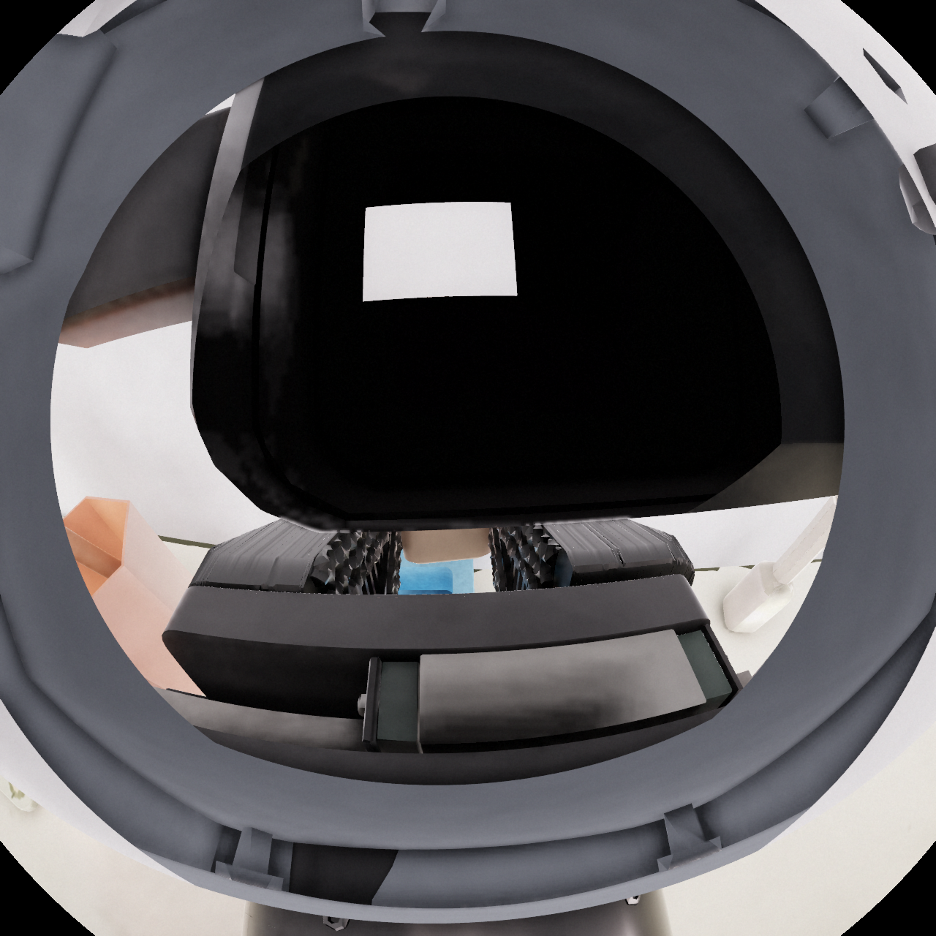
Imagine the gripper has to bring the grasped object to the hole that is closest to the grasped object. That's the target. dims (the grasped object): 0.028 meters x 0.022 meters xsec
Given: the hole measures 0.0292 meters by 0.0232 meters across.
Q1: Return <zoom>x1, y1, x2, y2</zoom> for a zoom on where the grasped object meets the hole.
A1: <zoom>330, 440, 570, 680</zoom>
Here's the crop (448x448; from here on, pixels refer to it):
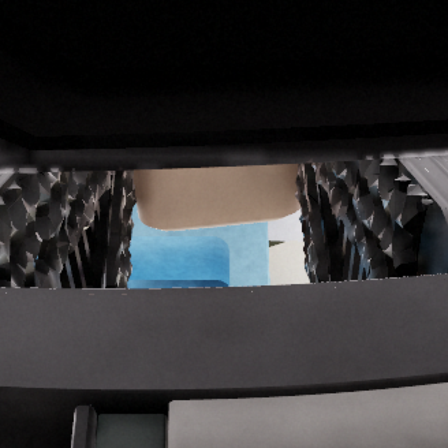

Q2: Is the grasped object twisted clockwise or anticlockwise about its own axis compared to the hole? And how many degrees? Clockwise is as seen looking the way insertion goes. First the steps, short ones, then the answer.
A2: Across its lower end, its midline runs from (143, 195) to (290, 180)
Matched to the hole, that would run from (144, 189) to (291, 186)
So it's rolled about 7° anticlockwise
Answer: 7 degrees anticlockwise

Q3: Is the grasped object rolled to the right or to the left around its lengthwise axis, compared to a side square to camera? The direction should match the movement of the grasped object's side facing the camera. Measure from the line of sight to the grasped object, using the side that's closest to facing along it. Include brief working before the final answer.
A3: Across its lower end, its midline runs from (143, 195) to (290, 180)
Square to the camera, that would run from (143, 192) to (291, 183)
So it's rolled about 3° to the right
Answer: right

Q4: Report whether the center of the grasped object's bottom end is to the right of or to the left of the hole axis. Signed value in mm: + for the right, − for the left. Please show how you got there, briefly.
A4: Lower end at (217, 188), hole at (159, 283)
Gap along the axis ≈ 30.7 mm
Pushed straight in, it lands at (223, 270)
Its miss has a component of 65.5 px to the right
Scale that way ≈ 4.79 px/mm
Offset = 65.5 / 4.79 = 13.7 mm
Answer: 13.7

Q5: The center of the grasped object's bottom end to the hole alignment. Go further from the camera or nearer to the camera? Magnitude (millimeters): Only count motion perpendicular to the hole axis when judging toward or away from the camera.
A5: 1.0 mm nearer

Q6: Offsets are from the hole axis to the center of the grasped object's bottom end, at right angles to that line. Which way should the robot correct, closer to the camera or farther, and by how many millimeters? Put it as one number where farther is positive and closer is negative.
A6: -1.0 mm

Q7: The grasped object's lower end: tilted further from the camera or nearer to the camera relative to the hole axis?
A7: nearer

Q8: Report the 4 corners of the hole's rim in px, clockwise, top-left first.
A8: (95, 235), (229, 236), (230, 334), (85, 332)

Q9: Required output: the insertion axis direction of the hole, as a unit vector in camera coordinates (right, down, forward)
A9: [0.00, 0.70, 0.71]

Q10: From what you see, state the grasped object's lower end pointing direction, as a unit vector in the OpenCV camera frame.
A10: [0.01, 0.83, 0.55]

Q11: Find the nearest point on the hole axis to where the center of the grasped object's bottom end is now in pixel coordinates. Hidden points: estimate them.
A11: (141, 203)

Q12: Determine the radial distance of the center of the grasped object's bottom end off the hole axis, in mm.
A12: 13.7
